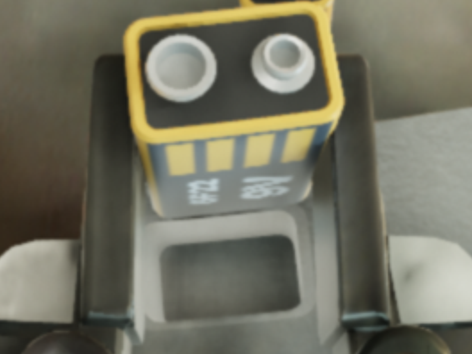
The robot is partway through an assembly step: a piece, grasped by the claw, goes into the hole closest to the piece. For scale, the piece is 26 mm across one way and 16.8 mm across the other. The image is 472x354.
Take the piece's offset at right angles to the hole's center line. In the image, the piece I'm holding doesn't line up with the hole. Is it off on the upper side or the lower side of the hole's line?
upper

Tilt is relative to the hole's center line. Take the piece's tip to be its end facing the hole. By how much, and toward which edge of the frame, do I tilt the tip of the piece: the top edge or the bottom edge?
2.5° toward the top edge

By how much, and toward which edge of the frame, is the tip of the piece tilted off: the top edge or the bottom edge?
2.5° toward the bottom edge

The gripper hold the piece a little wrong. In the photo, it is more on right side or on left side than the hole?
Right side

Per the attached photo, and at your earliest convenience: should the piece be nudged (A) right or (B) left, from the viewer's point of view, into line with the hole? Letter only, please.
B

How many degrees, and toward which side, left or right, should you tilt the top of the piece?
4.3 degrees, left

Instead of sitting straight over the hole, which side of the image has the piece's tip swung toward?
Left

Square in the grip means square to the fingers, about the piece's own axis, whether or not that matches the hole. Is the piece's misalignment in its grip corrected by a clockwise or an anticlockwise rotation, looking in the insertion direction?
Clockwise

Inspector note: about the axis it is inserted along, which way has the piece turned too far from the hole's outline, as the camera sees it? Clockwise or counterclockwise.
counterclockwise
